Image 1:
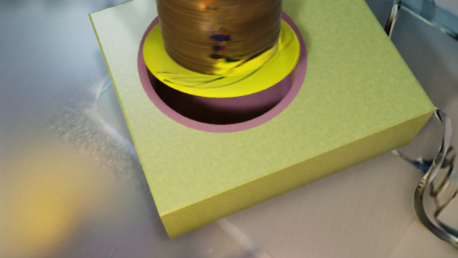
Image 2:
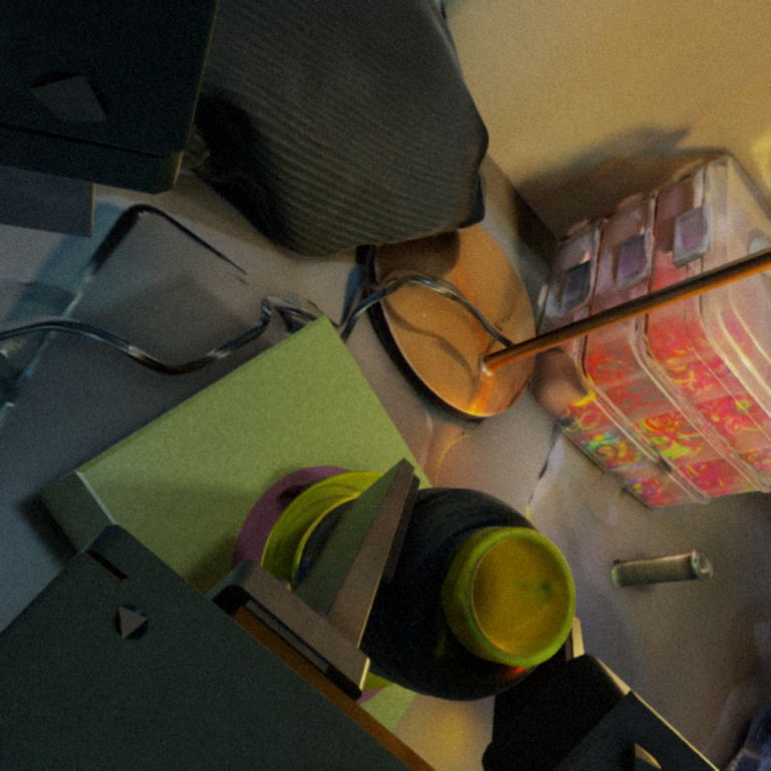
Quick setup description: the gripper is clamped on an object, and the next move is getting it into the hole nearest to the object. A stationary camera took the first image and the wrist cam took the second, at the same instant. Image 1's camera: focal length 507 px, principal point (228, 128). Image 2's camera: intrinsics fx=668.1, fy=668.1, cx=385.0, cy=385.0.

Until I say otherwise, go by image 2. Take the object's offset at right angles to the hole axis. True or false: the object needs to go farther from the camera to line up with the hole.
False

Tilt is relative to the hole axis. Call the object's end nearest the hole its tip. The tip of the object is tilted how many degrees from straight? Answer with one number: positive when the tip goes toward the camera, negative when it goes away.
-19°

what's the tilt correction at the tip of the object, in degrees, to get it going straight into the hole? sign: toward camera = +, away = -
+19°

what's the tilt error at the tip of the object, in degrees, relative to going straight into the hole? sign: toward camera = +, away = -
-19°

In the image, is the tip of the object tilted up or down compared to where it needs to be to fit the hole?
up

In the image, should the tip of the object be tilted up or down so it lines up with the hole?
down
